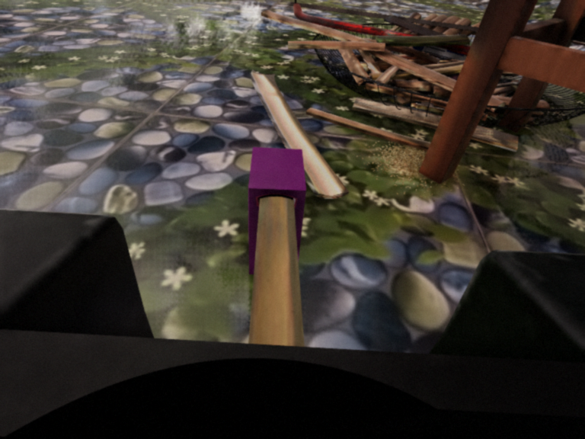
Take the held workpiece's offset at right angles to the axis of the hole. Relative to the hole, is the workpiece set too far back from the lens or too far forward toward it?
Too far forward toward the lens, 2.8 mm.
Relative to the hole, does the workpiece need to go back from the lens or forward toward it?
Back from the lens, 2.8 mm.
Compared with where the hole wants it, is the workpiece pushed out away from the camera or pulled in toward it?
Pulled in
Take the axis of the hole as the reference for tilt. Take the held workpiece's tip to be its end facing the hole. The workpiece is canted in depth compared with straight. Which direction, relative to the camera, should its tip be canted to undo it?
Toward the camera
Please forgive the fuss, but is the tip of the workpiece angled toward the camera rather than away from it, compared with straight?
No
